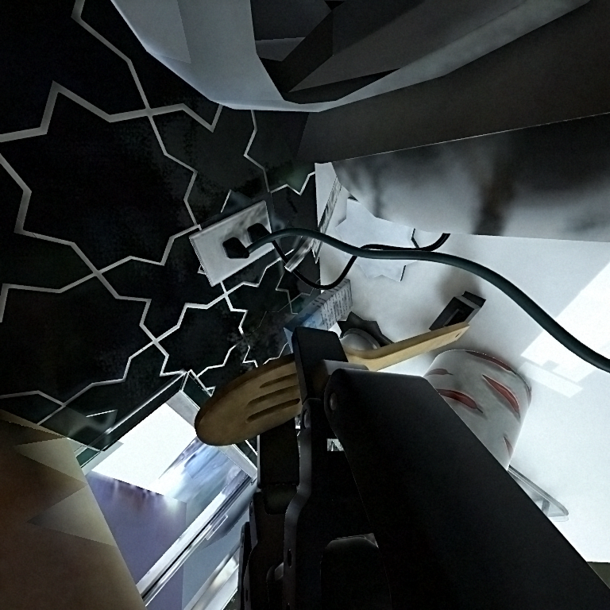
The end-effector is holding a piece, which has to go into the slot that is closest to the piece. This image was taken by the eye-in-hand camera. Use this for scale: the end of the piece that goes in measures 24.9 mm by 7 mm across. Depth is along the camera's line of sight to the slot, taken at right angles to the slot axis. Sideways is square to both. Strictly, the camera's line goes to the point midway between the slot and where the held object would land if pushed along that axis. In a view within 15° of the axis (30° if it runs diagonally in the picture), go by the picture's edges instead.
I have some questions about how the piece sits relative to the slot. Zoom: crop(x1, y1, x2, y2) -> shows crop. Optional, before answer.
crop(400, 270, 500, 370)
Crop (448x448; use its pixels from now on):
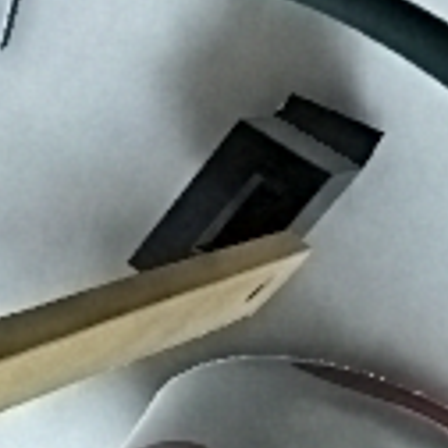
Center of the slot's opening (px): (237, 218)
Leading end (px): (274, 271)
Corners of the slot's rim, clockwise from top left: (255, 172), (282, 189), (220, 264), (195, 246)
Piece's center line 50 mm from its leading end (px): (200, 299)
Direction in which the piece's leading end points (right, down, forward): [0.76, -0.06, 0.65]
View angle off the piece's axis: 19.2°
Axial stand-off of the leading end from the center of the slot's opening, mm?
Unclear from this far: roughly 0 to 29 mm. A closer look would settle it.
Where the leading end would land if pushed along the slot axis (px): (279, 269)
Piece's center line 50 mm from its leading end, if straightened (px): (212, 296)
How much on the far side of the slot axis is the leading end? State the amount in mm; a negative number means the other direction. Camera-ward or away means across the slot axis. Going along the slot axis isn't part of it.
-4
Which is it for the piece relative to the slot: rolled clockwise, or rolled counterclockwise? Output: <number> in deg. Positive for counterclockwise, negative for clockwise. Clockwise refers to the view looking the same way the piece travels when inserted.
-1.6
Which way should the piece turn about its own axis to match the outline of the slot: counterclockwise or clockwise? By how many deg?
Counterclockwise, 1.6°
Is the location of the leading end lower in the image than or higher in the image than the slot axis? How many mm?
Lower, 16 mm
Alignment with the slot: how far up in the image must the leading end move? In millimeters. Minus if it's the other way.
16
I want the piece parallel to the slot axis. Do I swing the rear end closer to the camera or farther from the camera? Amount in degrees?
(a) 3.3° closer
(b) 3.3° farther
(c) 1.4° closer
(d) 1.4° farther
a
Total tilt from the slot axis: 3.3°
